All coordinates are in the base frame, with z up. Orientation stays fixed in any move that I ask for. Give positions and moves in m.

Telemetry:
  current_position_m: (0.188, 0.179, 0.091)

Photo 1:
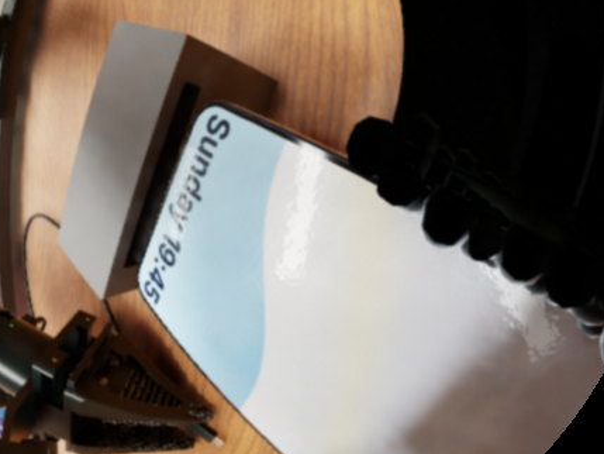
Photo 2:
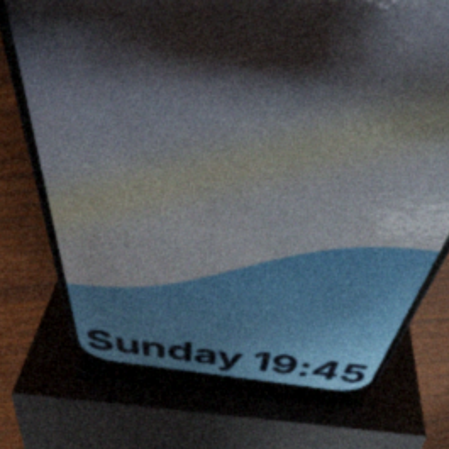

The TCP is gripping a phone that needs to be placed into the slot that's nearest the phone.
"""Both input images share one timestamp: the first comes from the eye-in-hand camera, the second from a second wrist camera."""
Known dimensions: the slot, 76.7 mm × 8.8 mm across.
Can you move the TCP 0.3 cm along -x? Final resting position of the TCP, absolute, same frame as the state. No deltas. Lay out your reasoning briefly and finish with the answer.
Now at (0.188, 0.179, 0.091)
Move by (-0.003, 0.000, 0.000)
x: 0.188 - 0.003 = 0.185
y: 0.179 + 0.000 = 0.179
z: 0.091 + 0.000 = 0.091
Answer: (0.185, 0.179, 0.091)
